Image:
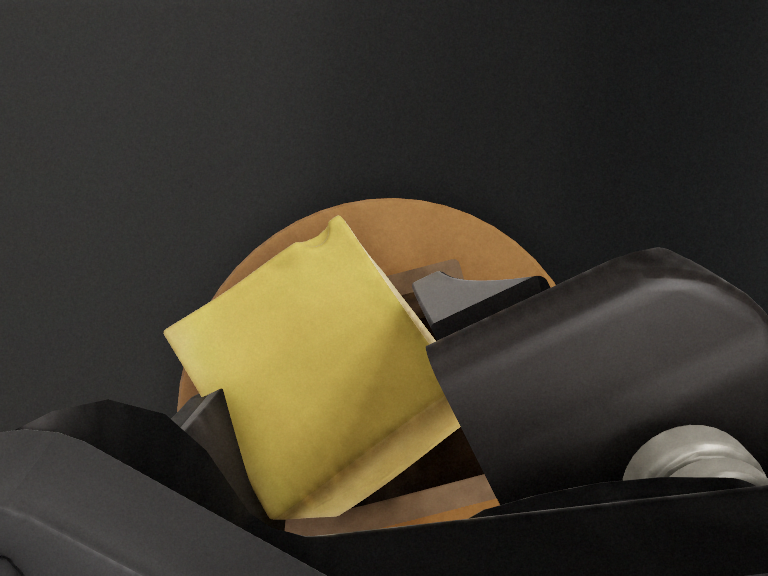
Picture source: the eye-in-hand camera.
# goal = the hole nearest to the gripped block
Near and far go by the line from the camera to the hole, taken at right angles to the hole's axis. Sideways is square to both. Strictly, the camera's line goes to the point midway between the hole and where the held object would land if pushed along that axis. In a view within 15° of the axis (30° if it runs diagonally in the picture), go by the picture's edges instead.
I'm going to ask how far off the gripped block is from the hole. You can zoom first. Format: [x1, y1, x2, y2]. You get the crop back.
[140, 136, 580, 576]
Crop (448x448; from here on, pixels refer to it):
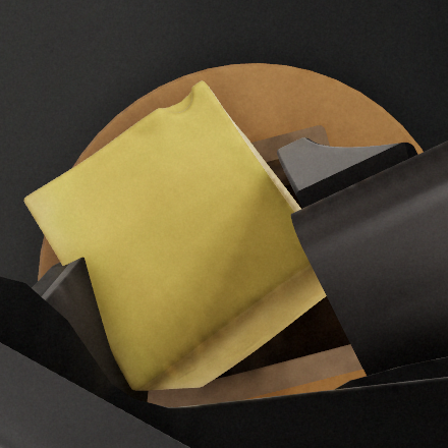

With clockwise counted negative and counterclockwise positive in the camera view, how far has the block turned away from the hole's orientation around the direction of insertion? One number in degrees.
+22°

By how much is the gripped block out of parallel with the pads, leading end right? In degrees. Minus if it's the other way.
0

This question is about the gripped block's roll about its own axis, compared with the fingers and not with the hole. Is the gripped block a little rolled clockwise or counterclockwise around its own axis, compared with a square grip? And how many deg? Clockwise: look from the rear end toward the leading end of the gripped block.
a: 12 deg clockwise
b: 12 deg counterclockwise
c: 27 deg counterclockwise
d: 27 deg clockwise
b

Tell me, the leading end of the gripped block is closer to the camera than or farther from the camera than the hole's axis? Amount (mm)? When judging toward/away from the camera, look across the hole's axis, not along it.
2.7 mm farther

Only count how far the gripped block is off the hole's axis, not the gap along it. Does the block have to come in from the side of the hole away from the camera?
Yes

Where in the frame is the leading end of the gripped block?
(224, 258)

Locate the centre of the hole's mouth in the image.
(236, 267)

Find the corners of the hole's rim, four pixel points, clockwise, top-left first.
(128, 197), (307, 147), (357, 345), (163, 391)

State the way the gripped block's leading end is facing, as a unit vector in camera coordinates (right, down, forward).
[0.22, 0.25, 0.94]

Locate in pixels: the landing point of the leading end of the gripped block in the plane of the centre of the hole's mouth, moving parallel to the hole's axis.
(225, 258)

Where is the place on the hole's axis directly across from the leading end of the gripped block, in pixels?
(236, 266)
